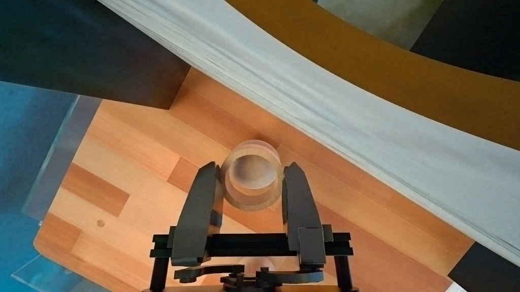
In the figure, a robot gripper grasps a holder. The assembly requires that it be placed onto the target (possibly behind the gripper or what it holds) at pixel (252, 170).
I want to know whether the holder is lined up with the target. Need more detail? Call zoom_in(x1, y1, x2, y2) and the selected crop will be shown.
zoom_in(200, 120, 300, 220)
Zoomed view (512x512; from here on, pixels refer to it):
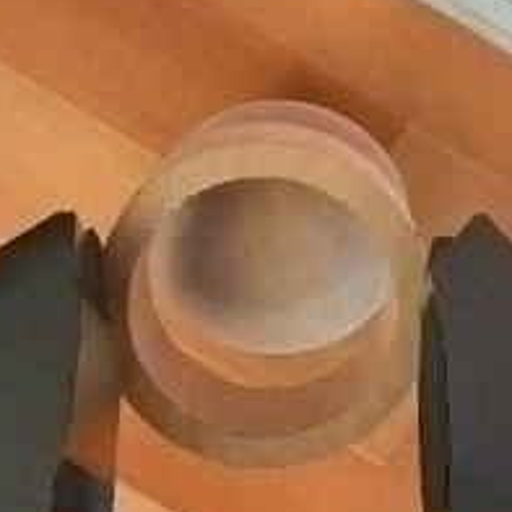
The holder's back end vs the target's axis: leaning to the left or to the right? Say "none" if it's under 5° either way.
none
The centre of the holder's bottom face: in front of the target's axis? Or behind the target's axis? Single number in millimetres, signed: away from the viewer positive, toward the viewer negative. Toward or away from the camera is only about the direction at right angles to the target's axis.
-0.2
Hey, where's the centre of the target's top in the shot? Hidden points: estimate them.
x=269, y=256
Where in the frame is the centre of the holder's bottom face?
x=268, y=273
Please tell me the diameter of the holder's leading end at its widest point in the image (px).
306 px
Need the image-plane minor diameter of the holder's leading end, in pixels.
294 px
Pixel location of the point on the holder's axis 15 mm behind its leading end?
x=263, y=308
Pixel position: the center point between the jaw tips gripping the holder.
x=261, y=233
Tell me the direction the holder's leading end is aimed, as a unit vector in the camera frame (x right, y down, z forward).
[0.01, -0.15, 0.99]
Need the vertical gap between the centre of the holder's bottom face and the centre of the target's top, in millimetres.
9.4 mm
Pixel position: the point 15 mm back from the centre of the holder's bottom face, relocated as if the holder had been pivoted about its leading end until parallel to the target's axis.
x=263, y=307
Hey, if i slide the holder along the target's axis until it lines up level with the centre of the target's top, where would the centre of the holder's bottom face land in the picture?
x=271, y=255
